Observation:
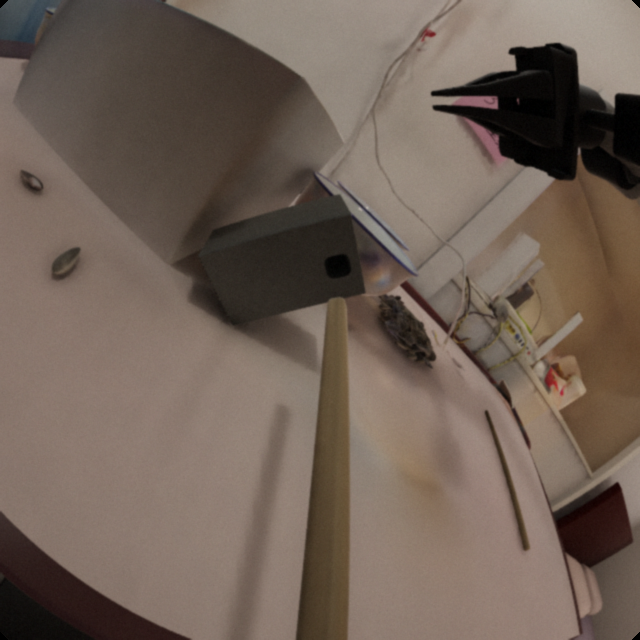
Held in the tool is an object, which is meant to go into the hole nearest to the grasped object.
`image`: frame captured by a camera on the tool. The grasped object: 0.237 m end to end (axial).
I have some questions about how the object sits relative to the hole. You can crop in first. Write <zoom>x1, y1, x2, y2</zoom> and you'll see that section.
<zoom>240, 210, 390, 360</zoom>
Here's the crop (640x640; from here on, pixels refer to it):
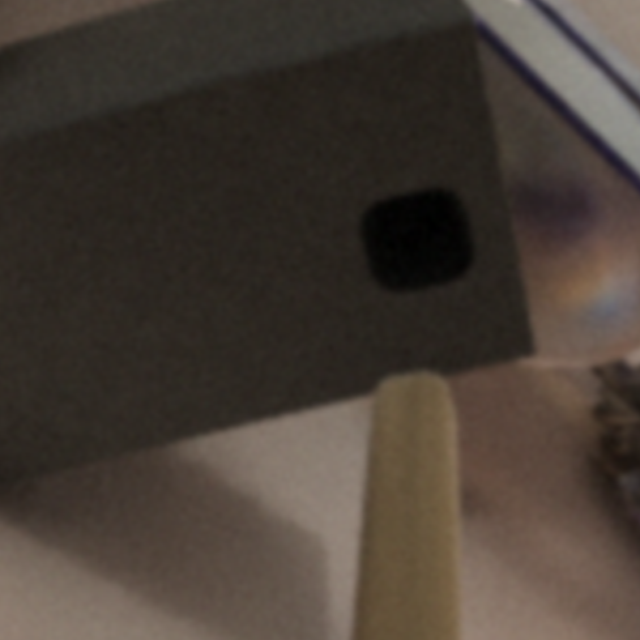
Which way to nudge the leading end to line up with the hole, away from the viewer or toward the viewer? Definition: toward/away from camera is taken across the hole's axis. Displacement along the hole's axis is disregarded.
Away
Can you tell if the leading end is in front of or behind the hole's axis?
In front
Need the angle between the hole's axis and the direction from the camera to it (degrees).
29 degrees
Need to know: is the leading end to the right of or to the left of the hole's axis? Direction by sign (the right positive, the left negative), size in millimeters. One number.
-4.1
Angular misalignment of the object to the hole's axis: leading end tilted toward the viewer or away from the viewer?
Away
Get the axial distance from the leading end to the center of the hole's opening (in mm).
32.1 mm
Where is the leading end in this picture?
(414, 402)
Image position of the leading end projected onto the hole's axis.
(465, 414)
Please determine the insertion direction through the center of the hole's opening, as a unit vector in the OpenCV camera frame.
[-0.08, -0.62, 0.78]
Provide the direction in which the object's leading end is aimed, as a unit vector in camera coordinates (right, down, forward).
[0.06, -0.50, 0.86]
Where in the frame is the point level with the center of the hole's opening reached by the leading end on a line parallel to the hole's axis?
(375, 230)
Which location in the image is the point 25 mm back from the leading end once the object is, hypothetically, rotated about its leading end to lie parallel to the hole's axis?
(458, 602)
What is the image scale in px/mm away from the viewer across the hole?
8.0
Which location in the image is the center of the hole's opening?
(417, 241)
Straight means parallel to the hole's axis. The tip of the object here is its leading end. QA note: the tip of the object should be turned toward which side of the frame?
Left
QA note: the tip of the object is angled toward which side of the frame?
Right
